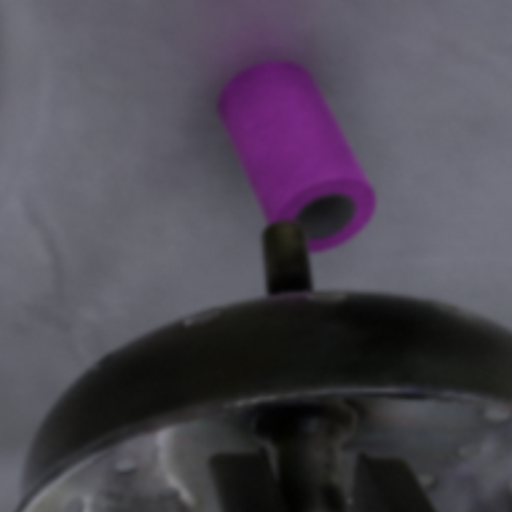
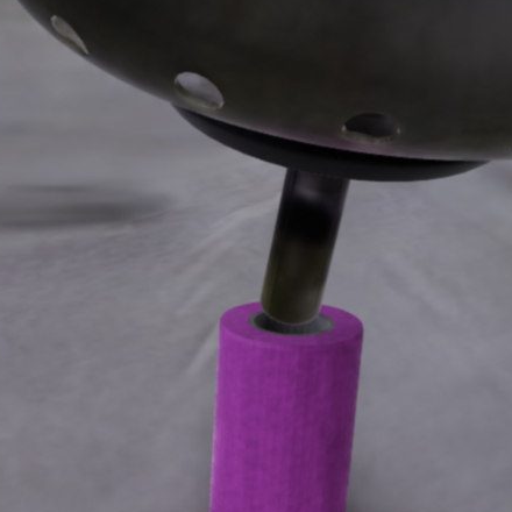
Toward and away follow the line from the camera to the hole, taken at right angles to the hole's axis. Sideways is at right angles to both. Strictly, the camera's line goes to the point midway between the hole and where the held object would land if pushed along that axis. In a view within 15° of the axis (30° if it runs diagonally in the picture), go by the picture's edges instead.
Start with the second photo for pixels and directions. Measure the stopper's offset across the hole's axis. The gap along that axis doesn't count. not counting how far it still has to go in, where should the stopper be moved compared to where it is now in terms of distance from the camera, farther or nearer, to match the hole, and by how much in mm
farther, 9 mm
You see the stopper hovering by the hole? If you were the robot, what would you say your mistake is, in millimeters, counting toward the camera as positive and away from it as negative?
+9 mm
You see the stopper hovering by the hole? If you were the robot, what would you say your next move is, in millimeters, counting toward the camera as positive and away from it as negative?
-9 mm
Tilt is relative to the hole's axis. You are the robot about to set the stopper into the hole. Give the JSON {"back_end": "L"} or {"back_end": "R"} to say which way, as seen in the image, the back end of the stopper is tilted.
{"back_end": "R"}
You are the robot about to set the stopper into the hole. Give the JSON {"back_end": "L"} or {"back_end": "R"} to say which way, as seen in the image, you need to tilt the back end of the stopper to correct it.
{"back_end": "L"}
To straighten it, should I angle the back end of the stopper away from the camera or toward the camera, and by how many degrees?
Away from the camera, 12 degrees
